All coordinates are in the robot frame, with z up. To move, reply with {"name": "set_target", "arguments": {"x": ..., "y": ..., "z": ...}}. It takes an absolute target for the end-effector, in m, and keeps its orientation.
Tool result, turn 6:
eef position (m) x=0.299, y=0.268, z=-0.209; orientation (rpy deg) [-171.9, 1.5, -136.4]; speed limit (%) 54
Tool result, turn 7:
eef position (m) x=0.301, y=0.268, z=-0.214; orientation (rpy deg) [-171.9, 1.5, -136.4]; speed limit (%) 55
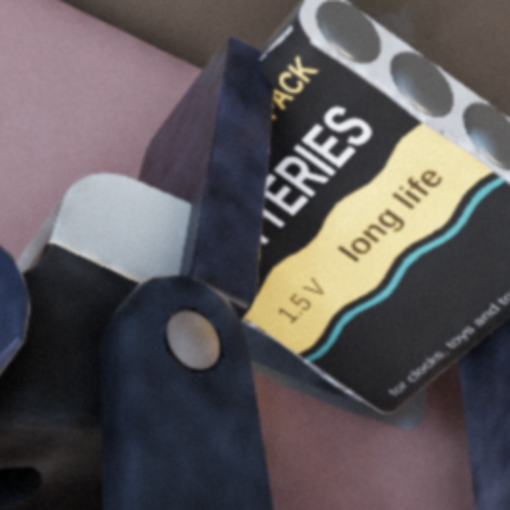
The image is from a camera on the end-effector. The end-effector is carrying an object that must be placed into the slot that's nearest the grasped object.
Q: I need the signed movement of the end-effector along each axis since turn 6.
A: x=0.002, y=0.000, z=-0.005

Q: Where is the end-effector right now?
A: x=0.301, y=0.268, z=-0.214
